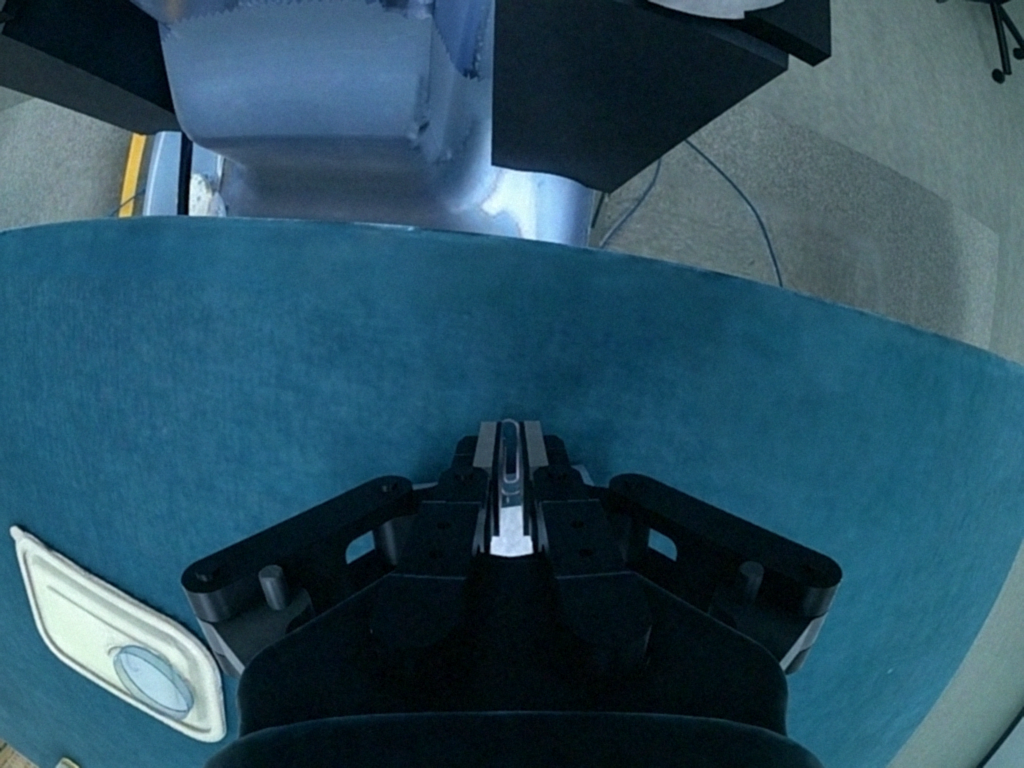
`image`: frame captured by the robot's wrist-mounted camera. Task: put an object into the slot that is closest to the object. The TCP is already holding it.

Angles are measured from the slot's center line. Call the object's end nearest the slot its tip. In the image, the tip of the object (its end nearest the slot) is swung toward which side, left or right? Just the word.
left
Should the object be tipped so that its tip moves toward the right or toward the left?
Its tip should move toward the right.
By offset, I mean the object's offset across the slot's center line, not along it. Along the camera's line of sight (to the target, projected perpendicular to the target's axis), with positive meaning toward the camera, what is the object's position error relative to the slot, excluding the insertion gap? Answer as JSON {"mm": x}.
{"mm": 2.2}
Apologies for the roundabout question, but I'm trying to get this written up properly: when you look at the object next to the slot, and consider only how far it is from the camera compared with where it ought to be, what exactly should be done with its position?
Move it farther from the camera
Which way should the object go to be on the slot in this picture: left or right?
left
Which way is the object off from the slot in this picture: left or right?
right
